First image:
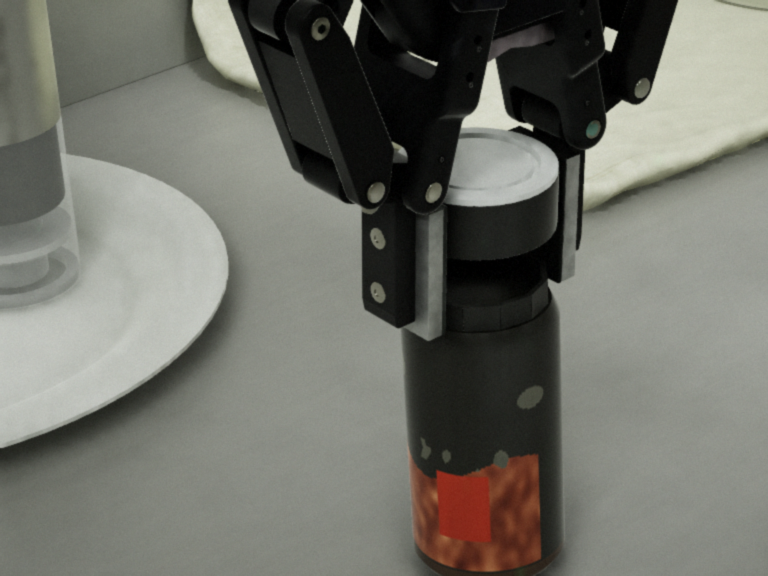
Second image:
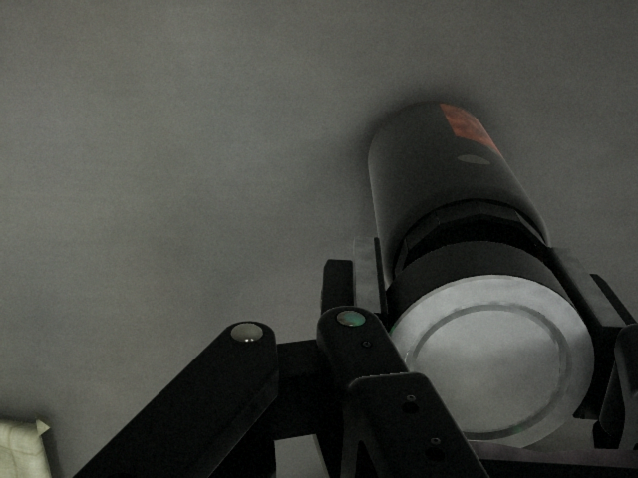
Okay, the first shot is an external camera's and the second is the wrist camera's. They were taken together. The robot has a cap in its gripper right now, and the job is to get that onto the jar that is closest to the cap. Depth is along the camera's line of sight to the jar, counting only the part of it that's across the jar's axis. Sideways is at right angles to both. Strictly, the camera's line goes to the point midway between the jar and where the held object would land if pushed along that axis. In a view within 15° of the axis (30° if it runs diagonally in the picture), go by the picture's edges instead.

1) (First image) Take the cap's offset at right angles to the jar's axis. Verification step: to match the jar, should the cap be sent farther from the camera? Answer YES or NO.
NO
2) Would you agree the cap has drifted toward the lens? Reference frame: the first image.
No
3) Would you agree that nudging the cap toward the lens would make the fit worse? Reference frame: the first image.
No
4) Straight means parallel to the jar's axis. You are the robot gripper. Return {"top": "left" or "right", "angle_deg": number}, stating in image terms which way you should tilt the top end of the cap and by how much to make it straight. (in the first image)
{"top": "left", "angle_deg": 2.9}
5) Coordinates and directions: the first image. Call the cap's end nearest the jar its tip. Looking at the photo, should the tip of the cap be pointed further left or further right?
It should be pointed further right.
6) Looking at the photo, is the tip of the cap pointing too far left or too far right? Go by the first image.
It's pointing too far left.
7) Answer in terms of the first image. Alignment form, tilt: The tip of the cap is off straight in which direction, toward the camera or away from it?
The tip is off straight by 1.8° away from the camera.
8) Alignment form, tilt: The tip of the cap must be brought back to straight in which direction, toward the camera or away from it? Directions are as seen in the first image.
The tip must be brought back 1.8° toward the camera.
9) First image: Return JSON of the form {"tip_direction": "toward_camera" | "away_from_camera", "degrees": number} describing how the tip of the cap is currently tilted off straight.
{"tip_direction": "away_from_camera", "degrees": 1.8}
